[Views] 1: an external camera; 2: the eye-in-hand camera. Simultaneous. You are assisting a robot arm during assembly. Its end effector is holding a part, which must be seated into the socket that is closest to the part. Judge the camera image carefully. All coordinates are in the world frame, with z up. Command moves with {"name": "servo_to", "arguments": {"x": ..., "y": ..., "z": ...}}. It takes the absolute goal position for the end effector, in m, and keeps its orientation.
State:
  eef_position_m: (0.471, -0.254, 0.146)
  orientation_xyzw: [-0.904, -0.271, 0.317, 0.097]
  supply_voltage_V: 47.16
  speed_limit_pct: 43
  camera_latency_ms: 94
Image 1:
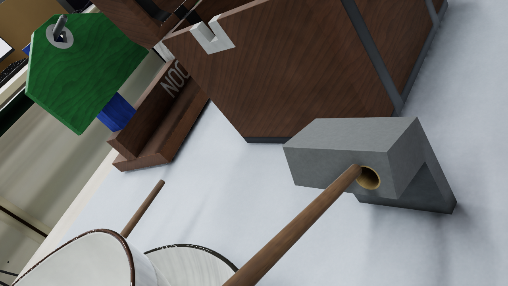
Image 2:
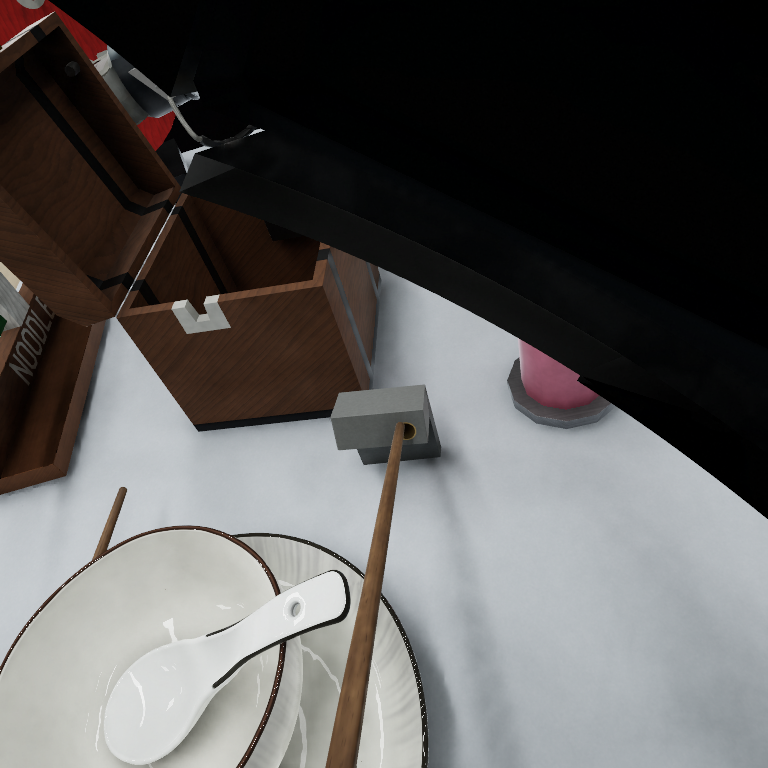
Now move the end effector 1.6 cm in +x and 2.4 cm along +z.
{"name": "servo_to", "arguments": {"x": 0.487, "y": -0.254, "z": 0.170}}
